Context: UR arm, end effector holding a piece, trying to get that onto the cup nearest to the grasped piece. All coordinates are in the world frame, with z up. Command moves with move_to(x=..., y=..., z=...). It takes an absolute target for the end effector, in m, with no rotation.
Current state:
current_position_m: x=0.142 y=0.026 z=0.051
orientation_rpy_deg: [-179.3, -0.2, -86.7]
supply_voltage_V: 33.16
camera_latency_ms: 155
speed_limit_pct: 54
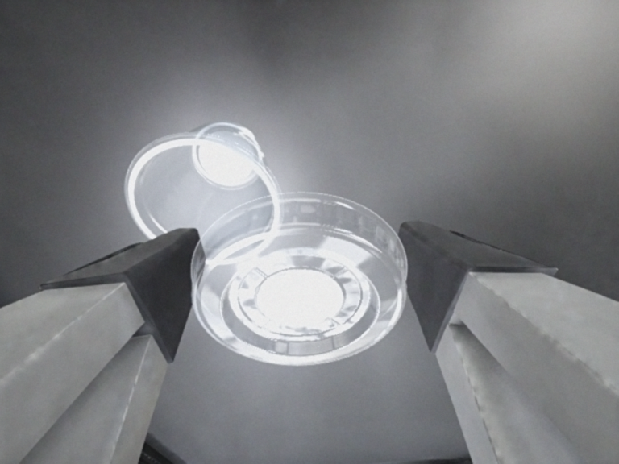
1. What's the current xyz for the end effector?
x=0.142 y=0.026 z=0.051
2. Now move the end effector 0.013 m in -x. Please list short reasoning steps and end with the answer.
Now at x=0.142 y=0.026 z=0.051
Move by x=-0.013 y=0.000 z=0.000
x: 0.142 - 0.013 = 0.129
y: 0.026 + 0.000 = 0.026
z: 0.051 + 0.000 = 0.051
Answer: move_to(x=0.129, y=0.026, z=0.051)
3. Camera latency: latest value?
155 ms
